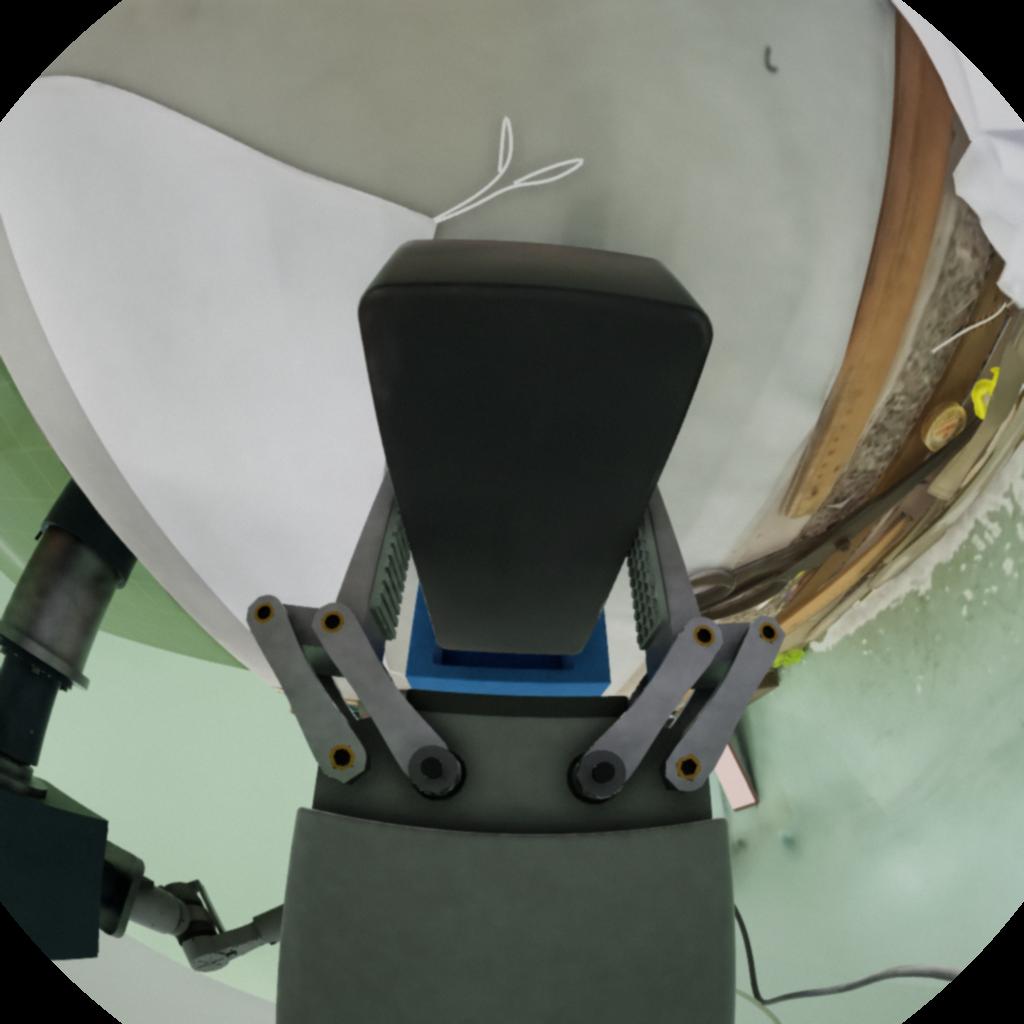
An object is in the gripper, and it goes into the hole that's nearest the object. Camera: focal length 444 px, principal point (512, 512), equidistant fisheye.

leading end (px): (510, 626)
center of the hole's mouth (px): (504, 638)
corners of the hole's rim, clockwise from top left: (438, 606), (571, 612), (574, 669), (432, 664)
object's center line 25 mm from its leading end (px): (512, 605)
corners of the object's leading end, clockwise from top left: (450, 596), (573, 602), (575, 655), (444, 650)
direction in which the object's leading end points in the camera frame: [-0.04, 0.62, 0.78]
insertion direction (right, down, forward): [-0.05, 0.64, 0.76]
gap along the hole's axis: 16.7 mm
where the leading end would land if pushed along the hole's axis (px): (509, 639)
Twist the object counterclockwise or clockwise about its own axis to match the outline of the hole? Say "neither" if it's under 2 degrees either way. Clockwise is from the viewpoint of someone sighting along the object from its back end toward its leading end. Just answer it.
neither
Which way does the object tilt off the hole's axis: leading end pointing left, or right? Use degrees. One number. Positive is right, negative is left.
0
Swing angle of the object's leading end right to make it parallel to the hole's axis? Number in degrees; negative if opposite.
0
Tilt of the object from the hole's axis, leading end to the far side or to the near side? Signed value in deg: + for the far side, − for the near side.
2
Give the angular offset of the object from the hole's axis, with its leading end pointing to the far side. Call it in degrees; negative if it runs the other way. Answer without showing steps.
2
